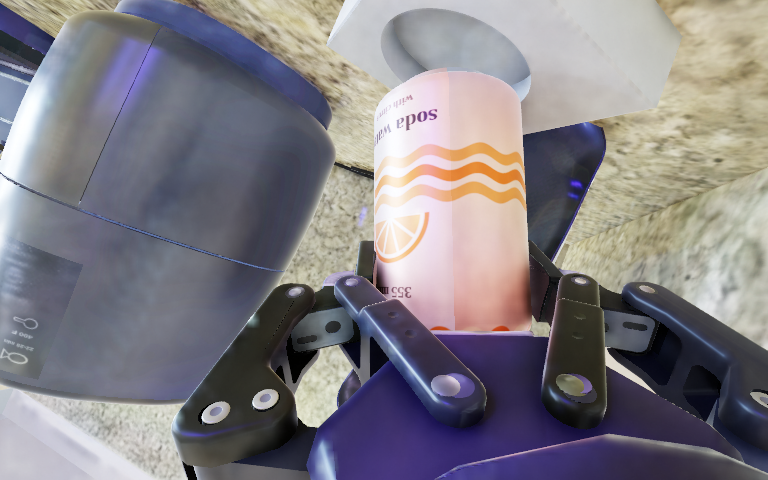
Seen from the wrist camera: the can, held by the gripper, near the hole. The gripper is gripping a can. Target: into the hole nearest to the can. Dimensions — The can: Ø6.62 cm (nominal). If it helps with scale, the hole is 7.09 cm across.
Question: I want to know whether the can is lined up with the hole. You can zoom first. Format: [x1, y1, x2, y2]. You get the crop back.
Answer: [230, 0, 690, 460]
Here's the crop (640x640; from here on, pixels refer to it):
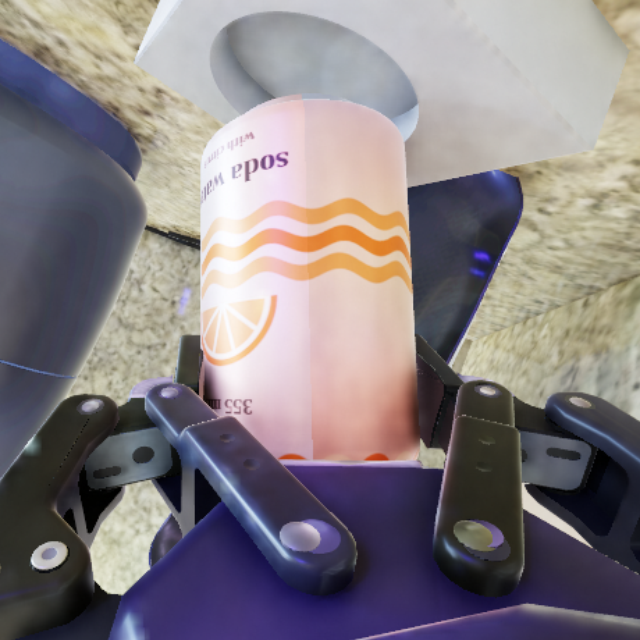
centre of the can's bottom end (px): [298, 134]
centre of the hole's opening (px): [308, 97]
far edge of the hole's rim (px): [290, 144]
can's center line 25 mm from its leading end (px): [300, 204]
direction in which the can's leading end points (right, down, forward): [0.00, -0.99, 0.13]
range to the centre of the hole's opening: 18.3 cm
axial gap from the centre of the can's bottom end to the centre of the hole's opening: 10.3 mm
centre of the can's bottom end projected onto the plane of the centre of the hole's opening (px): [309, 107]
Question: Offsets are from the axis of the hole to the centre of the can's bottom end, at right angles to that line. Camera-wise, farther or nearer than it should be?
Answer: Farther
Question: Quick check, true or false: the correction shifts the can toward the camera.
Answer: True
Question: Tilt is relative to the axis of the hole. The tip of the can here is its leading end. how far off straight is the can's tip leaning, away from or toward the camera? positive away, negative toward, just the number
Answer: +4°
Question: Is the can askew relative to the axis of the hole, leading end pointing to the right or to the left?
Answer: left
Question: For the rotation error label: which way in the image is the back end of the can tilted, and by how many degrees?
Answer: Right, 22°
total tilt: 22 degrees
